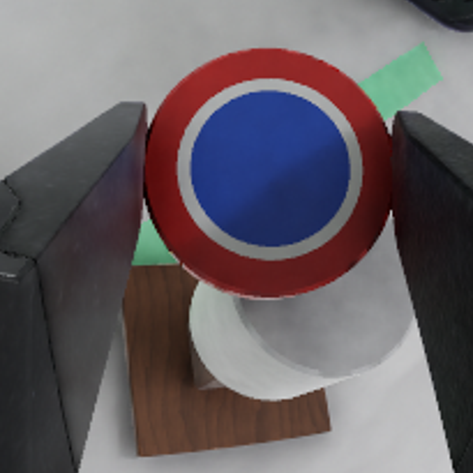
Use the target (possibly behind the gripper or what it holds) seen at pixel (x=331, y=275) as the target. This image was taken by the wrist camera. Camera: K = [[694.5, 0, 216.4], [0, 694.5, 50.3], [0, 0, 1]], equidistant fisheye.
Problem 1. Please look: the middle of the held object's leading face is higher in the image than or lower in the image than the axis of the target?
Higher
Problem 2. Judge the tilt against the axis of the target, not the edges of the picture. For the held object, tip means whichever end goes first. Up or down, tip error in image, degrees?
Up 12°
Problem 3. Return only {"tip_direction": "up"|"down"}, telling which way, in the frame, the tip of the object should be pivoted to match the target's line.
{"tip_direction": "down"}
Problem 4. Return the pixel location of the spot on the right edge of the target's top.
[423, 276]
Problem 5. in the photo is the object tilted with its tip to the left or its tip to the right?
right
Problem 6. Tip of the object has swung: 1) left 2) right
2
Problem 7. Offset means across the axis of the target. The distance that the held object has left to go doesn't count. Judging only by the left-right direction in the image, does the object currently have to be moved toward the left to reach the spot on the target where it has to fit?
No
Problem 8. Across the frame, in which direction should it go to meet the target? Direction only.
right
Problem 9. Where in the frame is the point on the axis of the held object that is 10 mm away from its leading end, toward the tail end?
[269, 170]
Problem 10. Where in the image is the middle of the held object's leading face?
[264, 182]
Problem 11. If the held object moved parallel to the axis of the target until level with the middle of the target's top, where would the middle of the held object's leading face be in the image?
[241, 214]
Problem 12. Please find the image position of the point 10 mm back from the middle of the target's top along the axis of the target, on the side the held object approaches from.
[351, 260]
